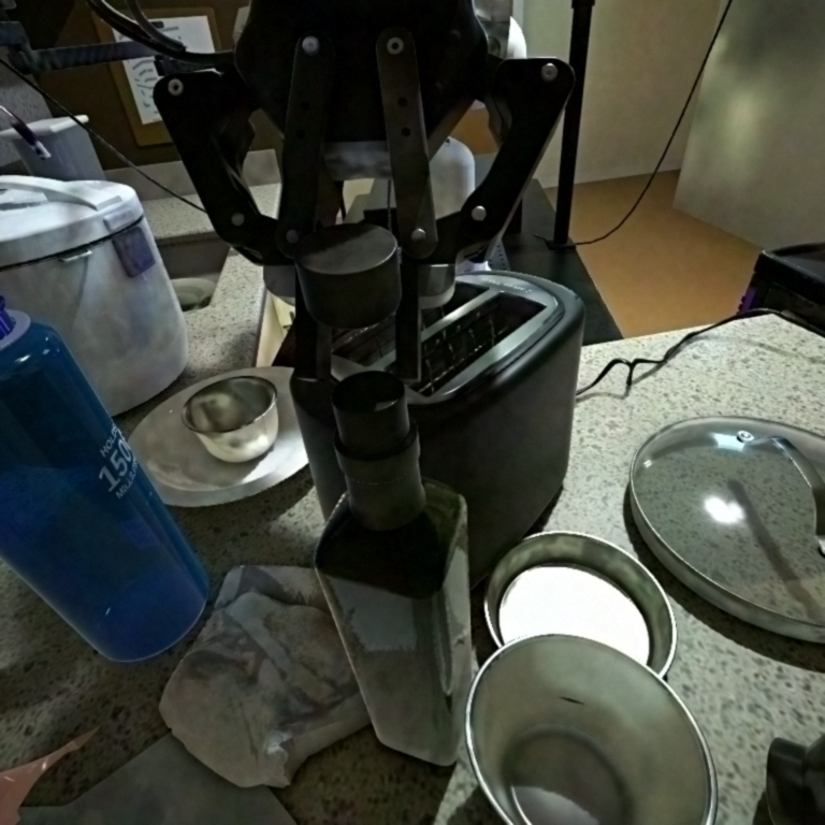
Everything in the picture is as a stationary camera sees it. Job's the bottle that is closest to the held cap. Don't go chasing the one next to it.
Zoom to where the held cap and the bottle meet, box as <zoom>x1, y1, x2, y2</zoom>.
<zoom>210, 190, 470, 450</zoom>
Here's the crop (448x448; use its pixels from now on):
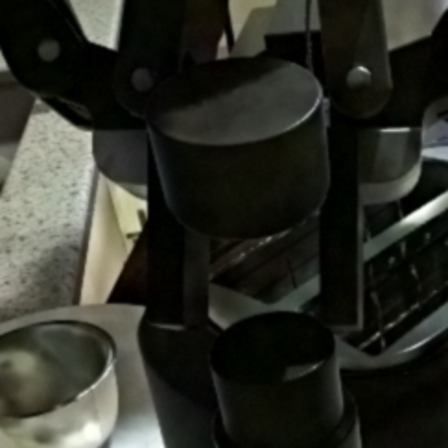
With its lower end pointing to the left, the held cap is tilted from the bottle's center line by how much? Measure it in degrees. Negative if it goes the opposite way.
0
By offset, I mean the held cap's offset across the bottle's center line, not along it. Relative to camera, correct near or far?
Near
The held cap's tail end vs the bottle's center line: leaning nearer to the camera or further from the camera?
Nearer
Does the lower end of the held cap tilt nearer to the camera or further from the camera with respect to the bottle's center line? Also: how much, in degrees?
9 degrees further
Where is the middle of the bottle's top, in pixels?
(271, 345)
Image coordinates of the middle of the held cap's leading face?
(249, 193)
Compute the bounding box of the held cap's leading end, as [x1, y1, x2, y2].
[168, 149, 329, 243]
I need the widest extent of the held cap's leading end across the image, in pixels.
162
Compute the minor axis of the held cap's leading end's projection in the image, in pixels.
92
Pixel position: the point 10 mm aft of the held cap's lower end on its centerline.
(241, 144)
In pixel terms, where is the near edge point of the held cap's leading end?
(257, 241)
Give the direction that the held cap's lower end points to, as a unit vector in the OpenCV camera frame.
[0.05, 0.68, 0.73]
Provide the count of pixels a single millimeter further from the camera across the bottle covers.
3.0
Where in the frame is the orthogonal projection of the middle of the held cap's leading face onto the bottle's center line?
(249, 223)
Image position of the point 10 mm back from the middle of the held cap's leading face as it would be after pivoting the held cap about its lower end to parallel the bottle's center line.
(240, 140)
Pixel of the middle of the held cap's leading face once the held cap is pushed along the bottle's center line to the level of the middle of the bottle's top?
(269, 311)
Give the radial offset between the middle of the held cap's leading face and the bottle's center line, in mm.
12.0
